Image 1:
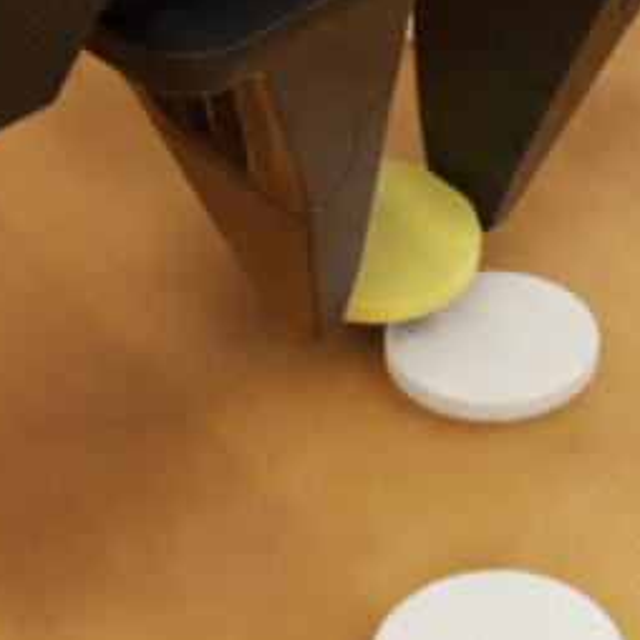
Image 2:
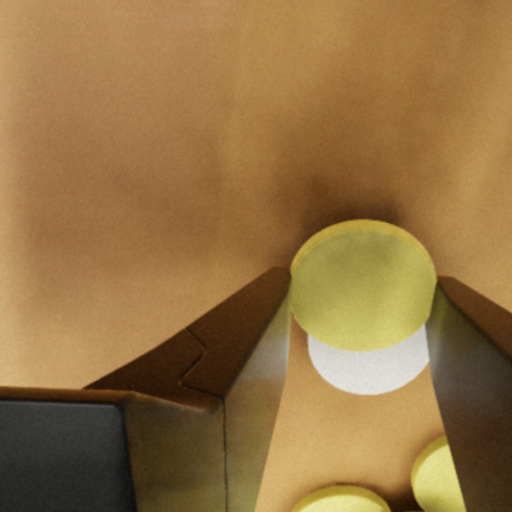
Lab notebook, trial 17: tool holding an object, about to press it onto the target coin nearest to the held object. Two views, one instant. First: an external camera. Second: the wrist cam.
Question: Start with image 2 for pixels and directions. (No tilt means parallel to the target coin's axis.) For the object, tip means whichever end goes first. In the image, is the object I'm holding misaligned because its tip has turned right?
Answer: Yes
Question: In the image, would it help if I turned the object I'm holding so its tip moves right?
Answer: No
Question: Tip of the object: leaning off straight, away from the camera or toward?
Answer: Toward
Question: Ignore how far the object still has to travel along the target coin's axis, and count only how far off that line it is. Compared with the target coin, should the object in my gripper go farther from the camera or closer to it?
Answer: It should go farther from the camera.
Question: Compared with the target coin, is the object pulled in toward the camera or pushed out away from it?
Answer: Pulled in
